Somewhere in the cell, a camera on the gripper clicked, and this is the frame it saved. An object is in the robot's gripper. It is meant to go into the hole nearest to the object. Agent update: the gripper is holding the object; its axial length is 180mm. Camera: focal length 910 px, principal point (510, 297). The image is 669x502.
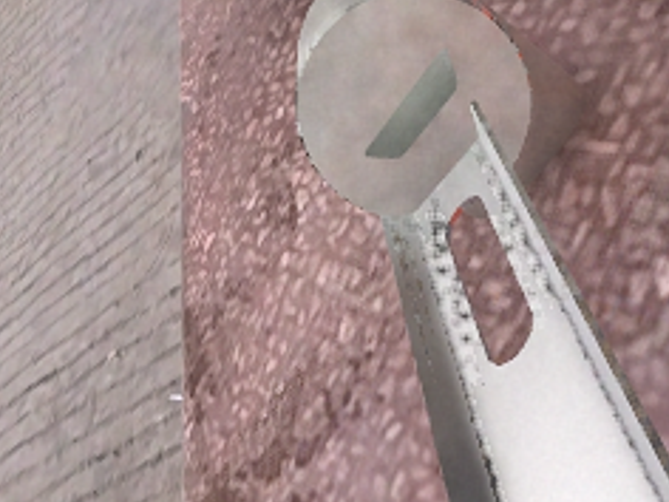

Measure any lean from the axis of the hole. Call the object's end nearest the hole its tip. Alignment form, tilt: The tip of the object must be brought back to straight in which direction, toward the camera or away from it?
The tip must be brought back 6° away from the camera.
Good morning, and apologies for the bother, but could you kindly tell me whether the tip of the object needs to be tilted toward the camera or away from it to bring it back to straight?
Away
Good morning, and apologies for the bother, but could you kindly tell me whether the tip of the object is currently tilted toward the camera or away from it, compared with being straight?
Toward
